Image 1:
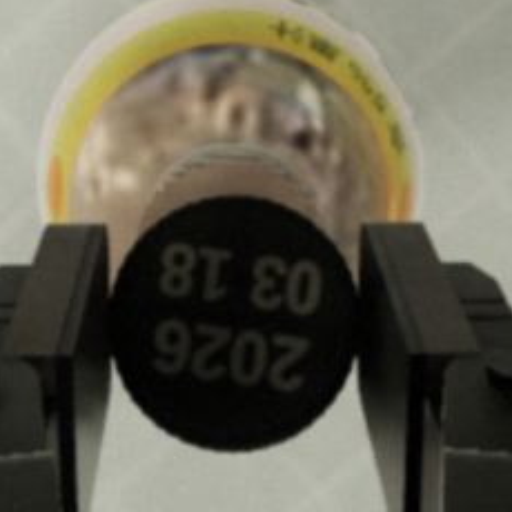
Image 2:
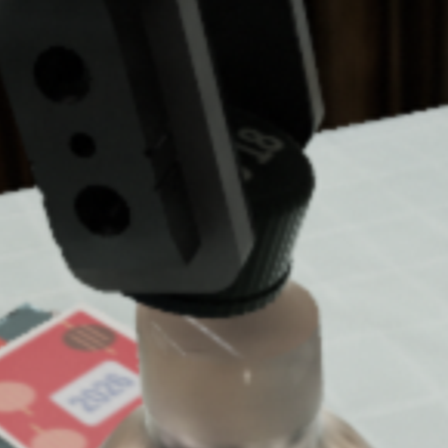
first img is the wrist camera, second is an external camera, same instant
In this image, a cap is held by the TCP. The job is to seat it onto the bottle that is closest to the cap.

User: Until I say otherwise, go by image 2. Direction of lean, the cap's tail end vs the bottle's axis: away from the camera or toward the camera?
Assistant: toward
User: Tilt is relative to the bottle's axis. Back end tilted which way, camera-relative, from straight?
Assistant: Toward the camera.
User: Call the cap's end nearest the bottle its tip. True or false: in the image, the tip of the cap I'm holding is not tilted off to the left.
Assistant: False
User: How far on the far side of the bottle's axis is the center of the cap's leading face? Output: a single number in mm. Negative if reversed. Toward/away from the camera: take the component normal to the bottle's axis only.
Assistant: +1.8
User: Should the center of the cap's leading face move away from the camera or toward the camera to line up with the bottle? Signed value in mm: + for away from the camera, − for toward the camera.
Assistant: -1.8
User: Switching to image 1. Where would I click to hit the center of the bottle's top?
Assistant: (230, 257)
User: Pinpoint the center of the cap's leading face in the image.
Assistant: (233, 325)
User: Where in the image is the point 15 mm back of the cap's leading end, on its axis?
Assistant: (235, 318)
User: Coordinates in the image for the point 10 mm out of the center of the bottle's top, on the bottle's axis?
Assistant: (231, 275)
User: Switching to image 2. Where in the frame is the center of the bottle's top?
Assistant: (224, 311)
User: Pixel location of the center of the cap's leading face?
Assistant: (175, 246)
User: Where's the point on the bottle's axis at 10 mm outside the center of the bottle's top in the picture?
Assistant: (221, 250)
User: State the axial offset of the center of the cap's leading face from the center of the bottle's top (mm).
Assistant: 9.9 mm
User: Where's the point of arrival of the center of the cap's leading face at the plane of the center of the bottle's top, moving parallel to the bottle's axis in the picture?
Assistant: (180, 305)
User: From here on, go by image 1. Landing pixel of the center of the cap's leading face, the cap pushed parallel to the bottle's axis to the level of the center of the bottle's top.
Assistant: (233, 304)
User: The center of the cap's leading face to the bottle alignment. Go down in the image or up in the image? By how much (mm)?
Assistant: up, 6.3 mm
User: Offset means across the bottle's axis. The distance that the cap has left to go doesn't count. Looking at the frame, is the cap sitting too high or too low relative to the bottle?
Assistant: Too low
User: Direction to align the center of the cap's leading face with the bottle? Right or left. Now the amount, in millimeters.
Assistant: left, 0.3 mm
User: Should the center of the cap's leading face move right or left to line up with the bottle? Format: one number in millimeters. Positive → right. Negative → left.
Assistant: -0.3
